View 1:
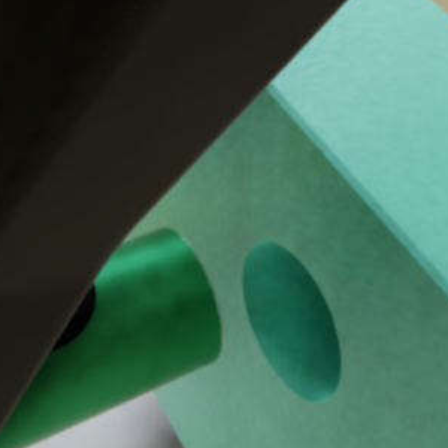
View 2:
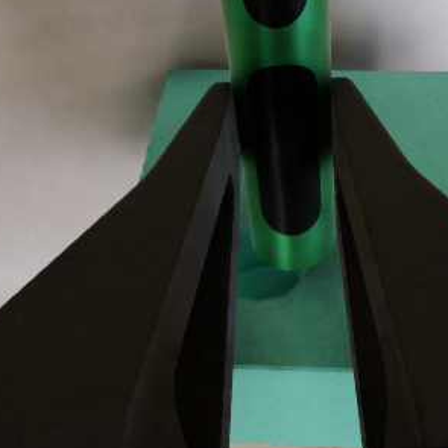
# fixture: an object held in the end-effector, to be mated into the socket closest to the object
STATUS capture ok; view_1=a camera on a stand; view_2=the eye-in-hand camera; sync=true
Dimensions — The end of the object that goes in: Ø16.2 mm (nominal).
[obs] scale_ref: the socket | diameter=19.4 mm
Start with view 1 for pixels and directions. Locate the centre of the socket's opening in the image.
[287, 322]
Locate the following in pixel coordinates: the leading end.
[190, 293]
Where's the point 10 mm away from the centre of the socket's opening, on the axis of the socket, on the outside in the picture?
[211, 355]
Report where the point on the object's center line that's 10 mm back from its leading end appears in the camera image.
[105, 326]
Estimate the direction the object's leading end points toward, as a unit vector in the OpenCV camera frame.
[0.81, -0.29, 0.51]
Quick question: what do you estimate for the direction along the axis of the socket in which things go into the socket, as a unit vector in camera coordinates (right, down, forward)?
[0.81, -0.29, 0.51]
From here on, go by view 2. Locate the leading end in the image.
[293, 238]
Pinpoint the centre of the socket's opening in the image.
[259, 259]
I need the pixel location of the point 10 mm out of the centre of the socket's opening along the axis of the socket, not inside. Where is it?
[256, 228]
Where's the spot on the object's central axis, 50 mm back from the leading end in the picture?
[277, 33]
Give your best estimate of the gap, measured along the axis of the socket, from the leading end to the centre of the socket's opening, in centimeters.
0.89 cm
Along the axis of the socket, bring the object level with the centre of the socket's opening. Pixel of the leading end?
[295, 266]
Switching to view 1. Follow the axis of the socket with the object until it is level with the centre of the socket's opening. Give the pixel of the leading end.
[257, 268]
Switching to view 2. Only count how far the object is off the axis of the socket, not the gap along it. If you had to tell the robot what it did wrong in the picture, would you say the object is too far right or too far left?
I'd say it's too far right.
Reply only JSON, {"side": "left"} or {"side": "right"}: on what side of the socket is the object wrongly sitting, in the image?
{"side": "right"}
